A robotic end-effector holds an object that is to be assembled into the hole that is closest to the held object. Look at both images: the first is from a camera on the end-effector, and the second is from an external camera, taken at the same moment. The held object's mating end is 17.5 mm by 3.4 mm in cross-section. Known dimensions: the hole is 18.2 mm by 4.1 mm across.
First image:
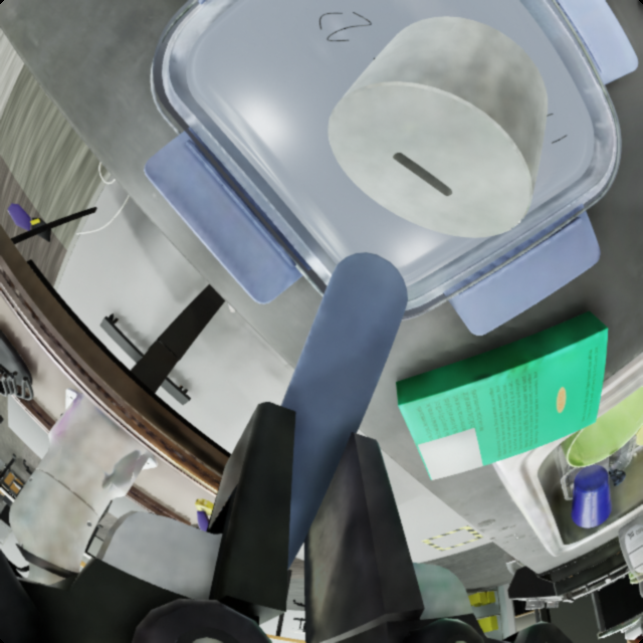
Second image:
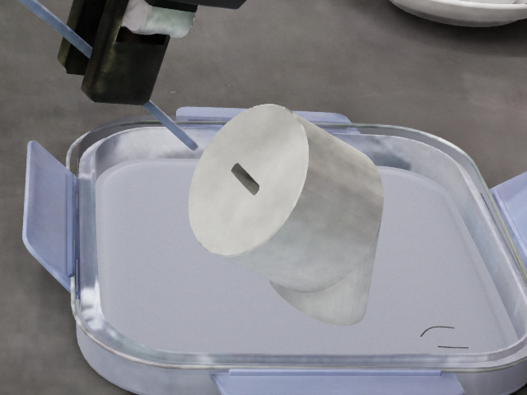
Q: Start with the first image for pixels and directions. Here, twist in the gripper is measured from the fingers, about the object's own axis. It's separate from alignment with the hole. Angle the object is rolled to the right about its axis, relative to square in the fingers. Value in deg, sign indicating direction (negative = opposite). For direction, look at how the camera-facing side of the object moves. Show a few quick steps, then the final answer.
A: Across its leading end, its midline runs from [361, 248] to [400, 269]
Square in the fingers, that would run from [361, 247] to [400, 269]
So it's rolled about 1° to the left
Answer: -1
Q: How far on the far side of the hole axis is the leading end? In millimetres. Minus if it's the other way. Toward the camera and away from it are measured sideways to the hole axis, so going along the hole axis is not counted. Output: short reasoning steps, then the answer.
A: The first image: leading end at [381, 258], hole at [423, 174]
The second image: leading end at [191, 143], hole at [245, 178]
Let g be the gap along the axis, d the offset away from the first image's camera, and s the offset to the right in the first image
s ≈ 0.0 mm
In the first image it looks 20.6 mm out along the axis: 0.8 g + 0.6 d = 20.6
In the second image it looks -2.1 mm across the axis (down is positive): 1.0 d - 0.04 s = -2.1
Solving: g = 27.3 mm, d = -2.1 mm
Answer: -2.1
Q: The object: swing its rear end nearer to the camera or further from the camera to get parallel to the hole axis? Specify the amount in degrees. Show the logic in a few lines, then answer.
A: If it were straight, the object would be seen about 70° from end-on
It's seen about 62° from end-on
Its rear end leans 70 - 62 = 8° nearer to the camera, so its leading end points further from the camera
Answer: further, 8°
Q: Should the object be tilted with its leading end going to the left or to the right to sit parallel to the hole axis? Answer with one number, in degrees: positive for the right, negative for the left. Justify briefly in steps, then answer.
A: Leading end at [381, 258]
30 mm back along its center line: [331, 389]
If it were straight, that would be at [317, 381]
The difference has a component of 15.7 px to the right
At about 4.94 px/mm, that's 15.7 / 4.94 = 3.2 mm
Its rear end leans asin(3.2 / 30) = 6° that way, so its leading end points to the left
Answer: 6
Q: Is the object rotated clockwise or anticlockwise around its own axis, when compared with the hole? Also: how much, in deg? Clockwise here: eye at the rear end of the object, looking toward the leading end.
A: anticlockwise, 1°
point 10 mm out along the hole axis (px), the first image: [409, 202]
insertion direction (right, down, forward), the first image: [0.47, -0.88, 0.08]
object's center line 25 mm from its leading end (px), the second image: [147, 106]
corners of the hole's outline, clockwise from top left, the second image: [236, 161], [261, 187], [254, 196], [230, 170]
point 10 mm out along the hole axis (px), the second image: [225, 168]
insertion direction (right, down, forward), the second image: [0.67, 0.34, 0.66]
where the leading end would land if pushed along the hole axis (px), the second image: [248, 173]
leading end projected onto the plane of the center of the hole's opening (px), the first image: [425, 170]
